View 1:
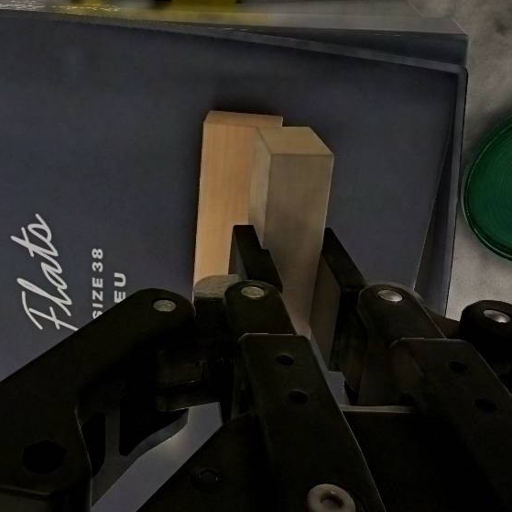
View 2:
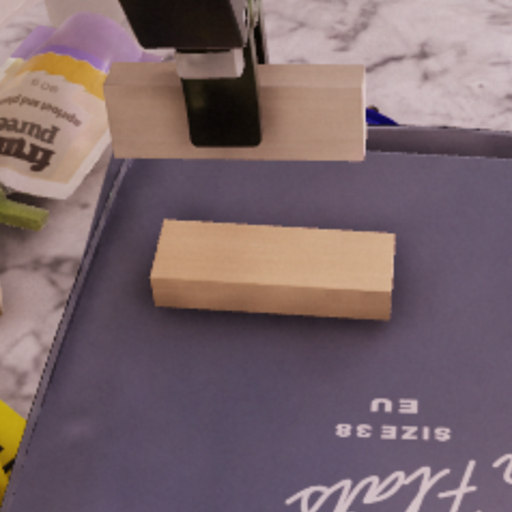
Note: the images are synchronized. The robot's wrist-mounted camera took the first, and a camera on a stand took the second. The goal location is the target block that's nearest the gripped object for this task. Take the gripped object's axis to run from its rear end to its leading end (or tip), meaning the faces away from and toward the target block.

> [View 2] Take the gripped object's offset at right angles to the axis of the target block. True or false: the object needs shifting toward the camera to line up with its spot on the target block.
True
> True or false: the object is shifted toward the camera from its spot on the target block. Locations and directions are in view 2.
False
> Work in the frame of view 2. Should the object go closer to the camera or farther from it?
Closer
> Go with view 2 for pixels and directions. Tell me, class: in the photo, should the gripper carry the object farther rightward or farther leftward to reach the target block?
It should carry it farther rightward.
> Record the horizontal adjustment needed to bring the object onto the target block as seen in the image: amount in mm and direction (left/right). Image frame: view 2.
8.1 mm right
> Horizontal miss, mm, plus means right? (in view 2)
-8.1 mm
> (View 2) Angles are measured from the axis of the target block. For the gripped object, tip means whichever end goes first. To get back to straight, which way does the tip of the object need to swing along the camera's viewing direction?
Away from the camera
